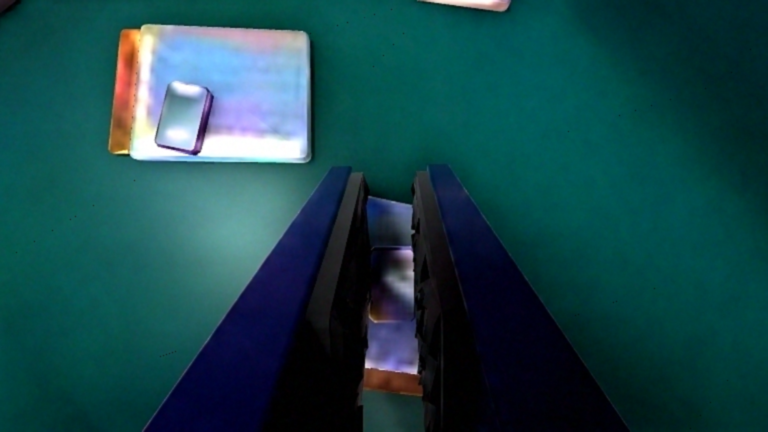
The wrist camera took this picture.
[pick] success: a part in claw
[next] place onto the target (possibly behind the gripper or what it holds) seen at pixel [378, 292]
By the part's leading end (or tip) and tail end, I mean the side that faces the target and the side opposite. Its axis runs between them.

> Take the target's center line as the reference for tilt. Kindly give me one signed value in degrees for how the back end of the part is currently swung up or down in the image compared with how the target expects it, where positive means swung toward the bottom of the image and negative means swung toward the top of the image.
+7°
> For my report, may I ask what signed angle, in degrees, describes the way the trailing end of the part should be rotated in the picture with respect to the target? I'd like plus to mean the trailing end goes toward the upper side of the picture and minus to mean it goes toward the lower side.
+7°
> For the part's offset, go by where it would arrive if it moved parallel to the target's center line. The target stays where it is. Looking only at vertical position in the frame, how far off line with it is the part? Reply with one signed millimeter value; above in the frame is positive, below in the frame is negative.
+2 mm
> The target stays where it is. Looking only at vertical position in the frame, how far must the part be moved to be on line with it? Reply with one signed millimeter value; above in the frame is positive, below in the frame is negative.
-2 mm
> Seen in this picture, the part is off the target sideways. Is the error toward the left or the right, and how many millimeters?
Toward the right, 2 mm
